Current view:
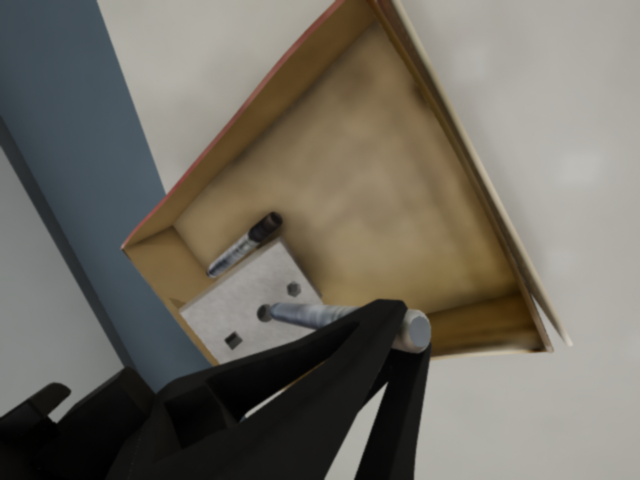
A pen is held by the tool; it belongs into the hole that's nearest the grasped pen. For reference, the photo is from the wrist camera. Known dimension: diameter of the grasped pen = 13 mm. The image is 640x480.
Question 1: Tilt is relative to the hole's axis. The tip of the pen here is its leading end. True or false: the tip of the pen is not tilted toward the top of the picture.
True
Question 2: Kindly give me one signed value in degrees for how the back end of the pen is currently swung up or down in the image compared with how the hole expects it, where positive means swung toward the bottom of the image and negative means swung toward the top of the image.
-2°
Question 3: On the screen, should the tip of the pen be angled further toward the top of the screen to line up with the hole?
Yes
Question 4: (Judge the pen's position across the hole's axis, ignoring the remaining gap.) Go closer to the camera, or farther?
Closer.
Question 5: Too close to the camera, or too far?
Too far.
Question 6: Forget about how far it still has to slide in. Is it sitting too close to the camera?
No
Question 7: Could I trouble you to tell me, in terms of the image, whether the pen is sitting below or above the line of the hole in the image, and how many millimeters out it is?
Above, 3 mm
